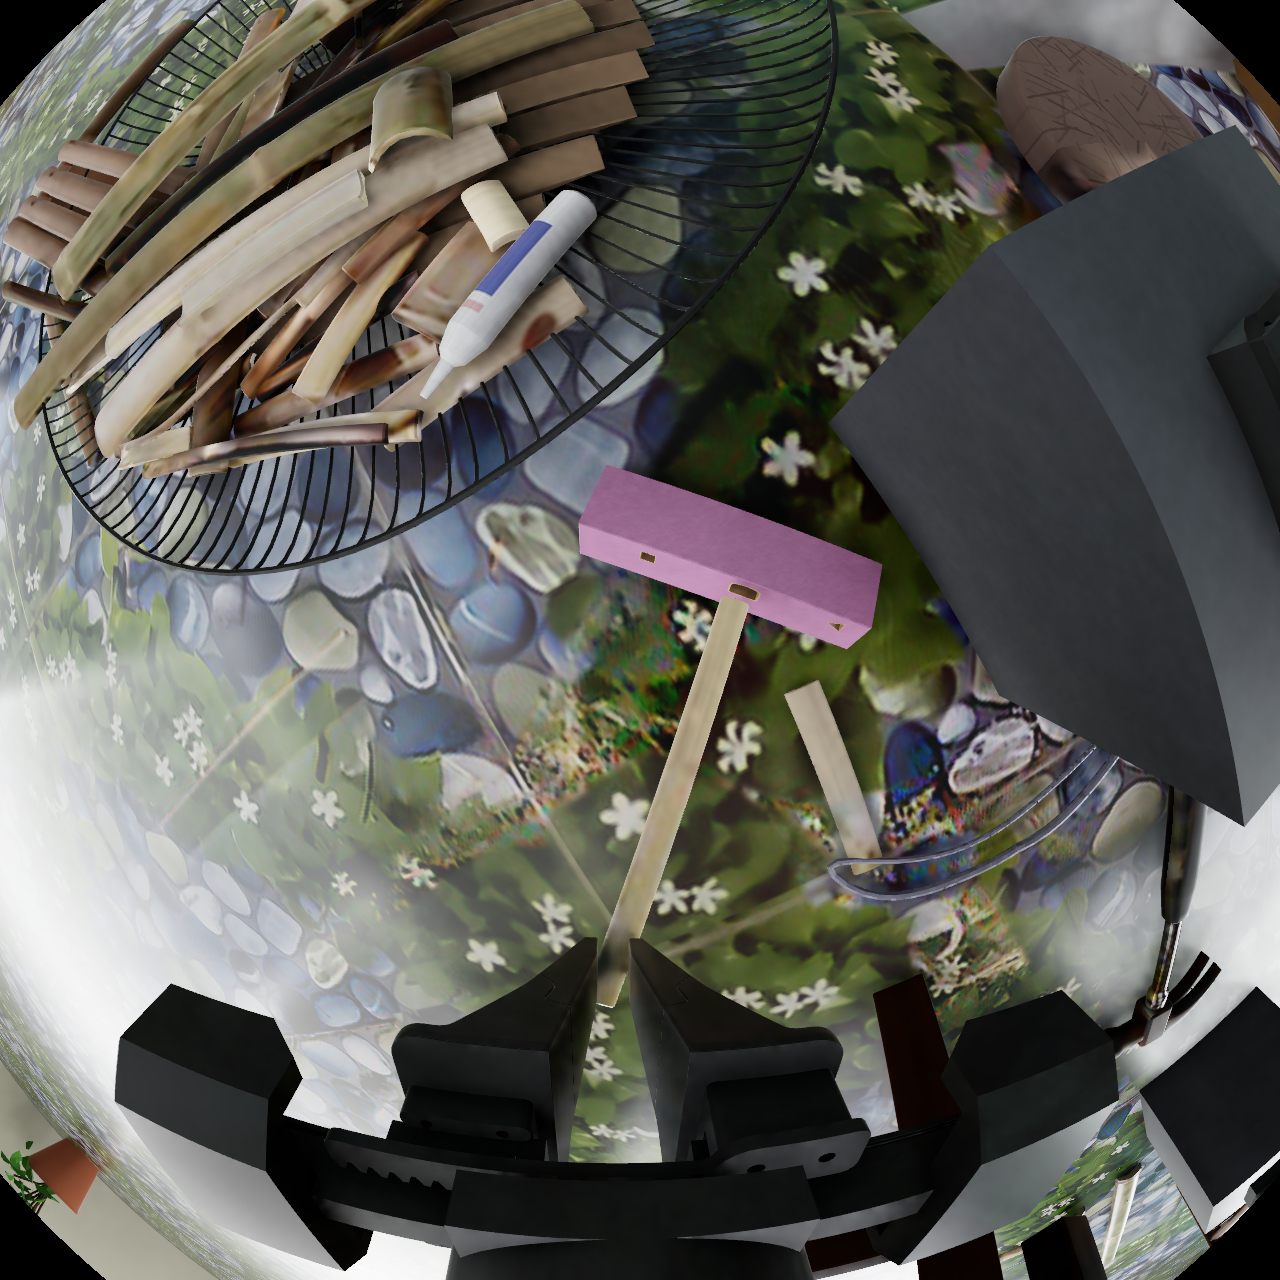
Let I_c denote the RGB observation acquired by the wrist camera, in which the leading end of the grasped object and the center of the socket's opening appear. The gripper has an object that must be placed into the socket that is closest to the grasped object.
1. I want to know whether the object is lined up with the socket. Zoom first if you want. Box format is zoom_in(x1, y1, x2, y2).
zoom_in(620, 540, 810, 730)
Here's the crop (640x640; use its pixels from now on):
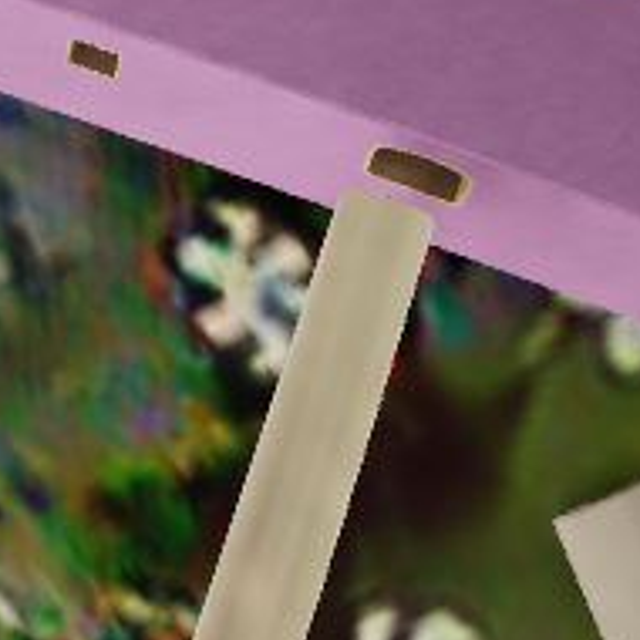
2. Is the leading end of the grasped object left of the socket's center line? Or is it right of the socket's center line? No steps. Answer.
left
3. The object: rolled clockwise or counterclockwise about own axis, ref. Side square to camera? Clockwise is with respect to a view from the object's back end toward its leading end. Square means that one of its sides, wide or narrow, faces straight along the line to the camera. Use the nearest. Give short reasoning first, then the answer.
Across its leading end, its midline runs from (343, 190) to (432, 223)
Square to the camera, that would run from (342, 192) to (434, 220)
So it's rolled about 7° clockwise
Final answer: clockwise
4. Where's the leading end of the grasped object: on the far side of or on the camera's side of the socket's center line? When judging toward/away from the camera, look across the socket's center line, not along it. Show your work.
Leading end at (388, 206), socket at (418, 173)
Gap along the axis ≈ 7.9 mm
Pushed straight in, it lands at (408, 141)
Its miss has a component of 27.8 px towards the camera
Scale that way ≈ 4.59 px/mm
Offset = 27.8 / 4.59 = 6.1 mm
Final answer: camera's side
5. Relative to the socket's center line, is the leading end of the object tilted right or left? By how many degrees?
0°
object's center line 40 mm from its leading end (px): (273, 572)
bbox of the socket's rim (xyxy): [367, 147, 468, 201]
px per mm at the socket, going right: 9.5
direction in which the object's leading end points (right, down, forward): [0.33, -0.88, 0.35]
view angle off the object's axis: 63°
